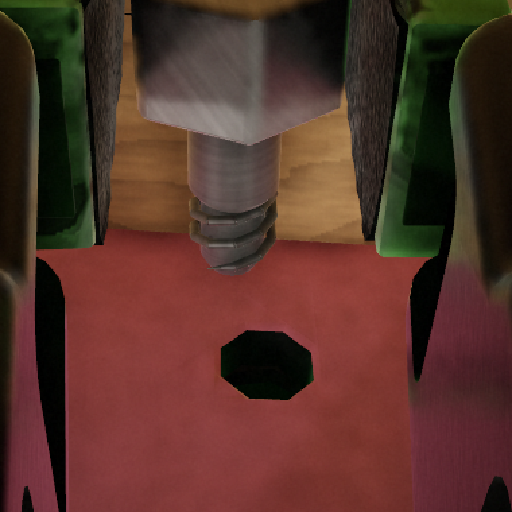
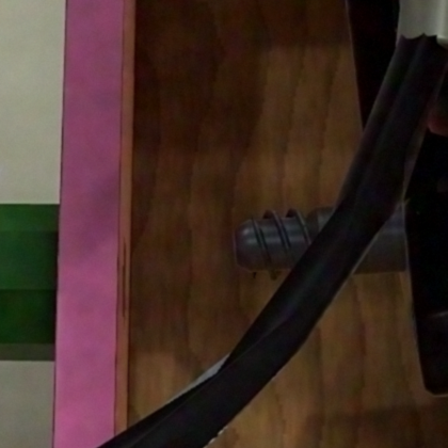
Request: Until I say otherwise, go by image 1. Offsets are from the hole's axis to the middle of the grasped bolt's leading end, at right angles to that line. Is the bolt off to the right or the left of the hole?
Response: It's off to the left.
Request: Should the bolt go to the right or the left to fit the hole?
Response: It should go to the right.
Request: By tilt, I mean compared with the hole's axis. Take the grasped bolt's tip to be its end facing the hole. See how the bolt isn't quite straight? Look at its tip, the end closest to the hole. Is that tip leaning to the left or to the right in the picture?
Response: Right
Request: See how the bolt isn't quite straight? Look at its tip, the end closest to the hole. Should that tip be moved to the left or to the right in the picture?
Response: Left
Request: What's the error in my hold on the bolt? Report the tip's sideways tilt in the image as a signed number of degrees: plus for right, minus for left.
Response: 5°
